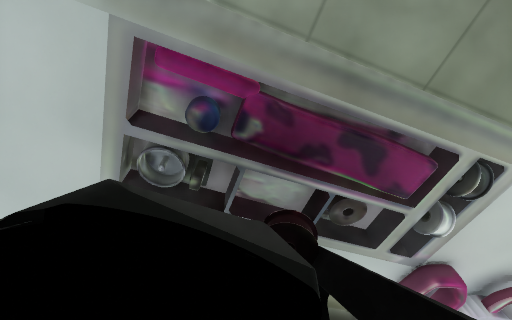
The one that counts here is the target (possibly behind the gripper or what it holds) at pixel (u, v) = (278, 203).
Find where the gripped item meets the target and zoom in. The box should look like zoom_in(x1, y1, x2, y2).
zoom_in(80, 50, 340, 310)
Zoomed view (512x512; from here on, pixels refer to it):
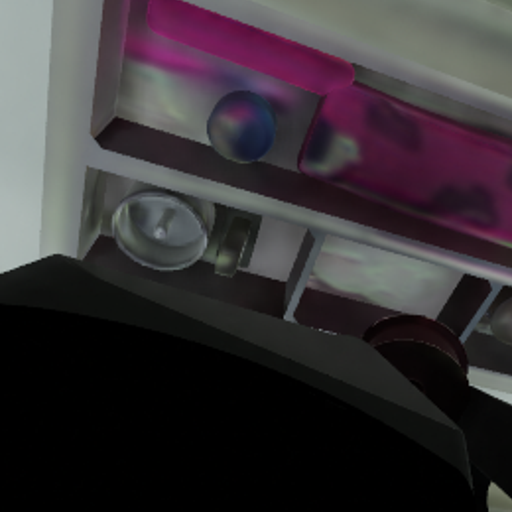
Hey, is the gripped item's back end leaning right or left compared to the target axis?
Left
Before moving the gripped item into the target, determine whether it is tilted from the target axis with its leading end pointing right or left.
Right
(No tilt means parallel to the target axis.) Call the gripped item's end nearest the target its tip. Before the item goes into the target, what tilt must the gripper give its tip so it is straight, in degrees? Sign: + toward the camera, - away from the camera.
+13.7°
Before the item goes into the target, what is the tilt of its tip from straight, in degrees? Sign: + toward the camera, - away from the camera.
-13.7°
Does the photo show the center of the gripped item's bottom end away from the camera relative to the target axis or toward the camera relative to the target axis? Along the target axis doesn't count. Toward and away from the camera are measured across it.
Toward
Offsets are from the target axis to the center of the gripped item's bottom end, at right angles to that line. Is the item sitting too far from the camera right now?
No
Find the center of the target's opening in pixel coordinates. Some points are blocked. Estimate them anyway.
[391, 302]
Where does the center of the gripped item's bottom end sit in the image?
[410, 362]
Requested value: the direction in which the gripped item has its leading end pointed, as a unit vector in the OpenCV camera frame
[0.17, -0.35, 0.92]
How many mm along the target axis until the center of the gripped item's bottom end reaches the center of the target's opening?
30.7 mm
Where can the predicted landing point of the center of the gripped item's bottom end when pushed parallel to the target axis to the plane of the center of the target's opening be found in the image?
[392, 259]
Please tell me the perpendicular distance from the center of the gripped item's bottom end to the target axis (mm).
13.5 mm
